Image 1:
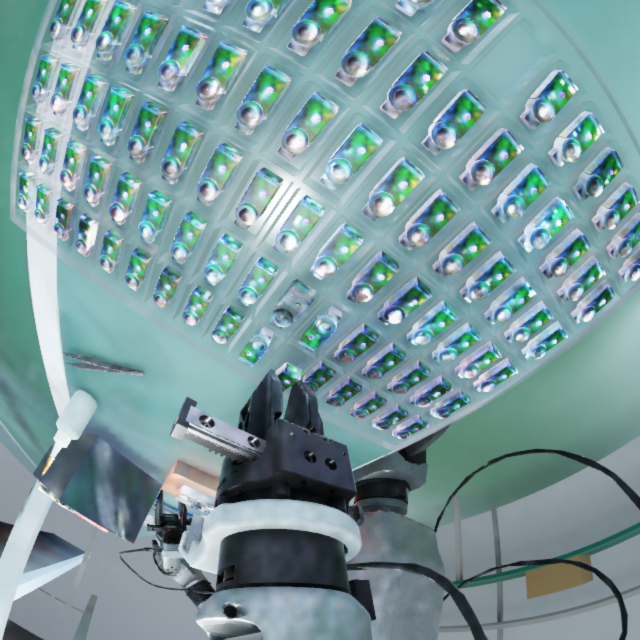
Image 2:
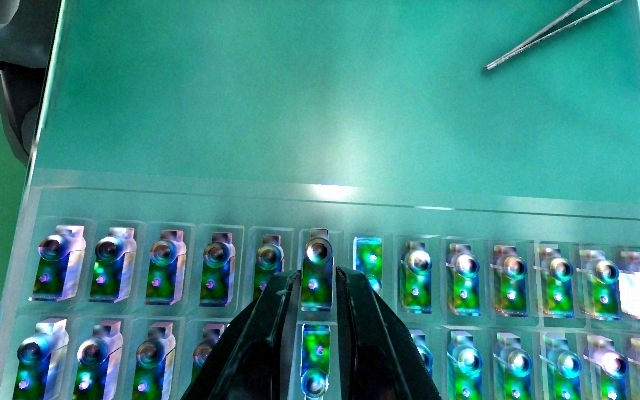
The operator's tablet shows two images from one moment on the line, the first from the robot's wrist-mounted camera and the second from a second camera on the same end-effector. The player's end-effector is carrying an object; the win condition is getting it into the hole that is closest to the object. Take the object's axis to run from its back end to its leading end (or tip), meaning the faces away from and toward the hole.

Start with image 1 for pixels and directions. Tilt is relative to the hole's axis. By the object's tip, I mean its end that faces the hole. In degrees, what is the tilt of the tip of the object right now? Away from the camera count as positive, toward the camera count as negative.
-6.9°

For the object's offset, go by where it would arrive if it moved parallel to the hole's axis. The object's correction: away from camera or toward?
Toward the camera.

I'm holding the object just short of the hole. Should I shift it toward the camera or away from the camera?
I should shift it toward the camera.

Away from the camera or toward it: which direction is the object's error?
Away from the camera.
